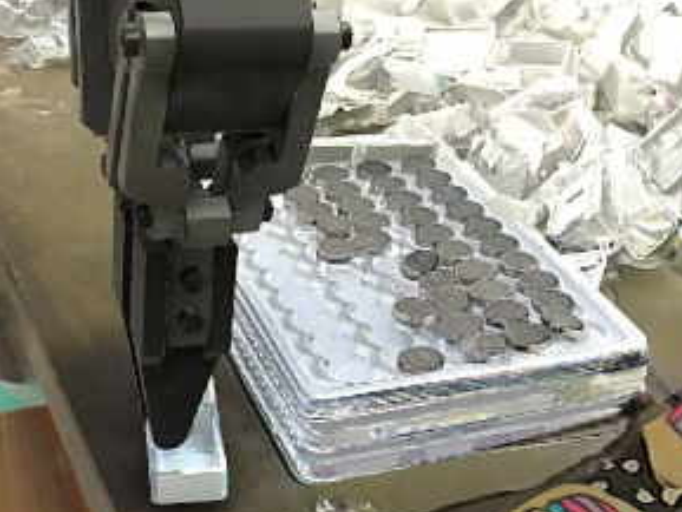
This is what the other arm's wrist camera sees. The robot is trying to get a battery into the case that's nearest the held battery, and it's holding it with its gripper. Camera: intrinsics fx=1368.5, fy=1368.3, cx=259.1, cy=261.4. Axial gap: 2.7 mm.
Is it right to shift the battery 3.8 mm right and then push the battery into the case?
Not yet. Swing the battery's rear end 3.3 degrees left, pivoting on its leading end. Then make that move, and guide it straight in.
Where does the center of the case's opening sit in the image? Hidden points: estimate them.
[185, 439]
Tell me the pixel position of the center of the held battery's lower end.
[169, 432]
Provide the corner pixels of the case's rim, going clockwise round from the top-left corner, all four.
[150, 411], [212, 408], [221, 467], [156, 471]
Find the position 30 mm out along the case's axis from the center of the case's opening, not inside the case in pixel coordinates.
[184, 333]
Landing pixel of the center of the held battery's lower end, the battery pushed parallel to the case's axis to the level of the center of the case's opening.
[169, 441]
